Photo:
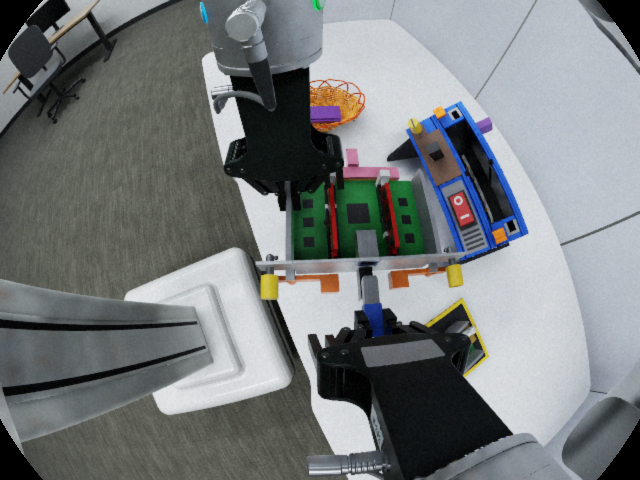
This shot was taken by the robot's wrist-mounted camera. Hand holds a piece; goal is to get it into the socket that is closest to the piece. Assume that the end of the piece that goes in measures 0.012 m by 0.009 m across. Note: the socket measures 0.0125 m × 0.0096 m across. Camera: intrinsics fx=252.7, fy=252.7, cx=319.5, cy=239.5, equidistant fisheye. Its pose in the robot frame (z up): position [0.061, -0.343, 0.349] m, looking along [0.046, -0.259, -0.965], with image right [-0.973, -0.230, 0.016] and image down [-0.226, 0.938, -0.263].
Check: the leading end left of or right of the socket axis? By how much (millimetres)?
Left, 0.1 mm
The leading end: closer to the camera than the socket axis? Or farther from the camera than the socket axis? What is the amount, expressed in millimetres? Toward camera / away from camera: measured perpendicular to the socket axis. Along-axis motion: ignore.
Unclear from this view: somewhere between 7.0 mm closer and 7.0 mm farther. A closer look or another angle would help.
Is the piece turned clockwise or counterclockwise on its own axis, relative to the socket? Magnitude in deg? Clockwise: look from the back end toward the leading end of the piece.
Can't tell exactly from this view: somewhere between 23° clockwise and 10° counterclockwise. A closer look or another angle would help.
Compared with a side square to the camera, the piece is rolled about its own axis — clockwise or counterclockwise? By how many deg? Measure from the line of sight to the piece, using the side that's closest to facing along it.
Hard to tell from this view: probably between 22° clockwise and 11° counterclockwise. A closer look or another angle would help.
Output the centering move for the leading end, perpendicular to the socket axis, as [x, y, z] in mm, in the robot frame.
[-1.0, 0.1, -3.9]
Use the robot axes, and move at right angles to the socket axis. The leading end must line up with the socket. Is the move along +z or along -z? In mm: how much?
Can't tell exactly from this view: somewhere between 9.0 mm -z and 2.0 mm +z. I'd look again from closer, or from another side.
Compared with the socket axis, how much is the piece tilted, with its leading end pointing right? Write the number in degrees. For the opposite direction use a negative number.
0
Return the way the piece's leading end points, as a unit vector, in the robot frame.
[0.26, -0.96, -0.11]
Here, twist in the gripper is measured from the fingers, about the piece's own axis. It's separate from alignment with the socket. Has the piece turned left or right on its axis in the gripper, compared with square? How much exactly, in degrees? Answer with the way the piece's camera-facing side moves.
Hard to tell from this view: probably between 4° left and 28° right. I'd look again from closer, or from another side.
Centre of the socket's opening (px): (367, 263)
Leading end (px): (369, 276)
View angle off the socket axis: 76°
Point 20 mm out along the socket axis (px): (370, 287)
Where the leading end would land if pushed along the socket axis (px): (367, 262)
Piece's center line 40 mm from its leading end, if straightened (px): (372, 325)
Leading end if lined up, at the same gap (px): (369, 277)
